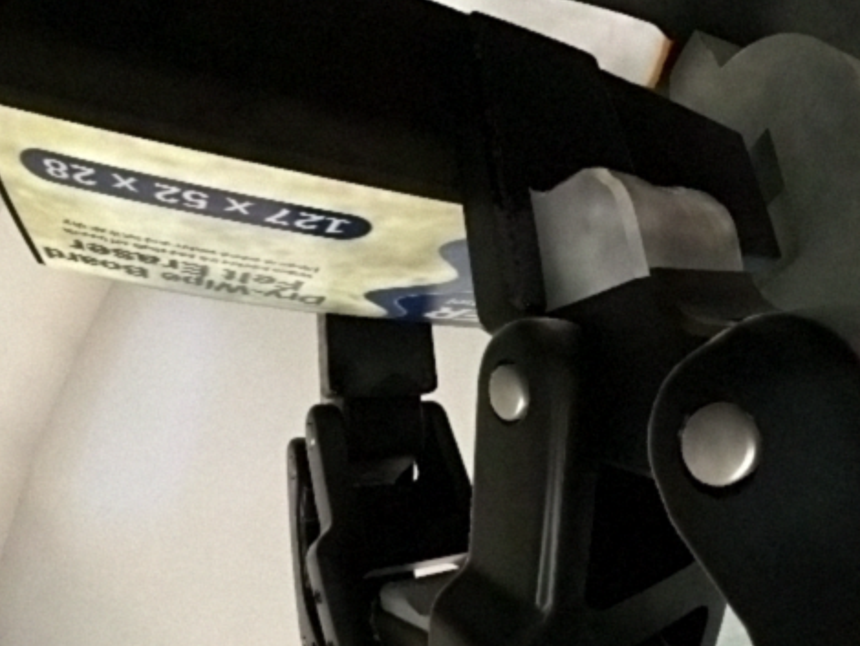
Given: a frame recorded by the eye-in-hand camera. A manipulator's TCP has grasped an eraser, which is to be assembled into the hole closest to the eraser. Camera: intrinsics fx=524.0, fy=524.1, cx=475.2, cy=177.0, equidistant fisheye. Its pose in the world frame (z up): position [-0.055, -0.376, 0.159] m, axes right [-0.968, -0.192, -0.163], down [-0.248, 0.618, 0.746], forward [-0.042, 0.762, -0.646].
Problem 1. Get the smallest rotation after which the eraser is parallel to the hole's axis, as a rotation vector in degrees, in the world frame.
[0, 18, 20]
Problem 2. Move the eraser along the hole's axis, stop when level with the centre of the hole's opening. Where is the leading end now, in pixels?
(722, 254)
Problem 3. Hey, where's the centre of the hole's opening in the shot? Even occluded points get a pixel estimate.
(716, 255)
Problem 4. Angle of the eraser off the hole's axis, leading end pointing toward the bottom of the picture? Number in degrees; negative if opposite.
-2
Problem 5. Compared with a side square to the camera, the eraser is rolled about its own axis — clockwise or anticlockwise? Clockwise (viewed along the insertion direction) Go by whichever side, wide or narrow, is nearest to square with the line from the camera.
anticlockwise
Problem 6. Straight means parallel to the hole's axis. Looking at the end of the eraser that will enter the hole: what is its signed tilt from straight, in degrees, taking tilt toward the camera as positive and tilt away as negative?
-27°
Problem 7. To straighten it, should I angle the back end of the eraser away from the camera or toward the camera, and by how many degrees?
Away from the camera, 27 degrees
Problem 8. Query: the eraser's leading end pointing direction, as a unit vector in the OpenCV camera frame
[0.85, 0.20, 0.49]
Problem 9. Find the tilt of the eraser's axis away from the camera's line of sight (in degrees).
38°
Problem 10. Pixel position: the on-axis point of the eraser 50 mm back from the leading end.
(497, 206)
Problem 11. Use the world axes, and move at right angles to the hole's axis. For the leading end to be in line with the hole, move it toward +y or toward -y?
+y
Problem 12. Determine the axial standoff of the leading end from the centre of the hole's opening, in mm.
14.2 mm
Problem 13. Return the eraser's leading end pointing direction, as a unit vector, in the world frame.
[-0.89, 0.33, -0.30]
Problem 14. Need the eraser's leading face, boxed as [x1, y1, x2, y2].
[589, 132, 785, 334]
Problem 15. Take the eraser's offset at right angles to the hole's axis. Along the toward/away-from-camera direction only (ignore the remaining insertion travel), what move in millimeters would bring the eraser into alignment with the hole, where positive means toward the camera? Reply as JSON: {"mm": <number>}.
{"mm": -2.7}
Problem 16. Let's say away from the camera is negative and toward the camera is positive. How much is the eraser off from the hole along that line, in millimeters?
+2.7 mm
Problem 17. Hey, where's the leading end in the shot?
(673, 242)
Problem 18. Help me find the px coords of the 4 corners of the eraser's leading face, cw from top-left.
(589, 229), (741, 132), (785, 258), (608, 334)
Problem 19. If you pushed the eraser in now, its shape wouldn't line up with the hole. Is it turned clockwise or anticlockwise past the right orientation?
It's turned clockwise past it.
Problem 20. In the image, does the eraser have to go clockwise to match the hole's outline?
No.
